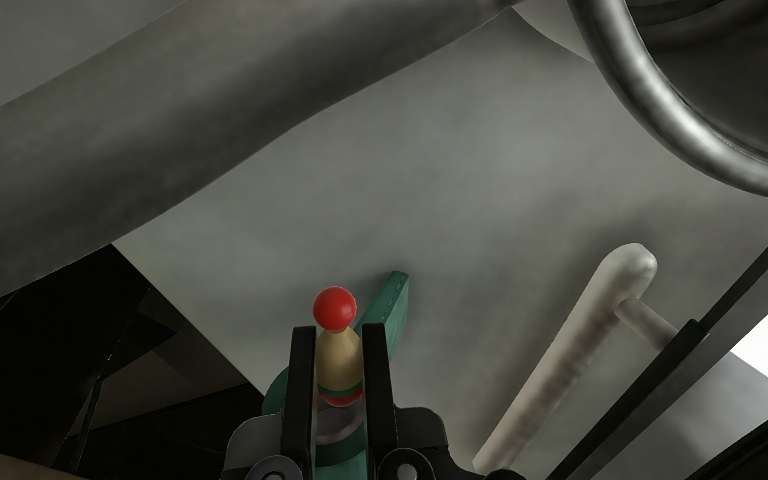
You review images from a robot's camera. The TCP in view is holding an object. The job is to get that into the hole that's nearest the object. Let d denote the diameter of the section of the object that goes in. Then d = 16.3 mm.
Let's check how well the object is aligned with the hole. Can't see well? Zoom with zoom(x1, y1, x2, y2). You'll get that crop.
zoom(230, 260, 450, 480)
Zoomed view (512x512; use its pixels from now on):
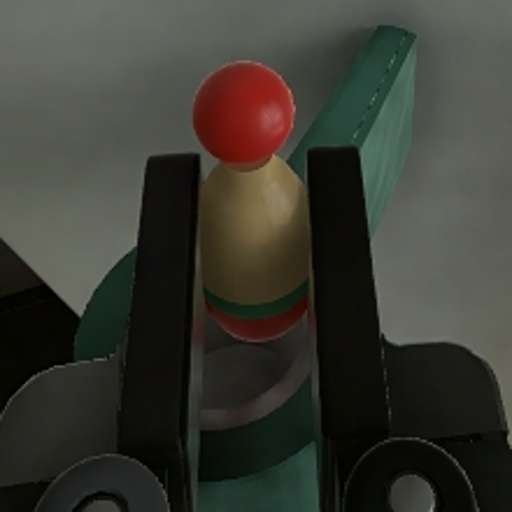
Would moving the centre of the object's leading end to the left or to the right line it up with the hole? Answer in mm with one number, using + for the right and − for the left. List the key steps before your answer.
Leading end at [260, 302], hole at [223, 329]
Gap along the axis ≈ 4.8 mm
Pushed straight in, it lands at [263, 322]
Its miss has a component of 40.5 px to the right
Scale that way ≈ 7.37 px/mm
Offset = 40.5 / 7.37 = 5.5 mm
Answer: -5.5
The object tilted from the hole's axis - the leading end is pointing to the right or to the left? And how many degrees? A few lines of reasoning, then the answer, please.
Leading end at [260, 302]
30 mm back along its center line: [246, 145]
If it were straight, that would be at [245, 152]
The difference has a component of 1.4 px to the right
At about 8.7 px/mm, that's 1.4 / 8.7 = 0.2 mm
Its back end leans asin(0.2 / 30) = 0° that way
Answer: 0 deg
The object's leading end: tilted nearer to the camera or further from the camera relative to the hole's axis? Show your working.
If it were straight, the object would be seen about 33° from end-on
It's seen about 35° from end-on
Its back end leans 35 - 33 = 2° further from the camera, so its leading end points nearer to the camera
Answer: Nearer
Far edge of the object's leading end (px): [255, 262]
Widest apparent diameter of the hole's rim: 167 px
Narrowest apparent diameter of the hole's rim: 144 px
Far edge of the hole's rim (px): [215, 260]
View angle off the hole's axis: 32 deg
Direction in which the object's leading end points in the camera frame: [0.00, 0.83, 0.56]
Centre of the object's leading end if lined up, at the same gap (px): [220, 308]
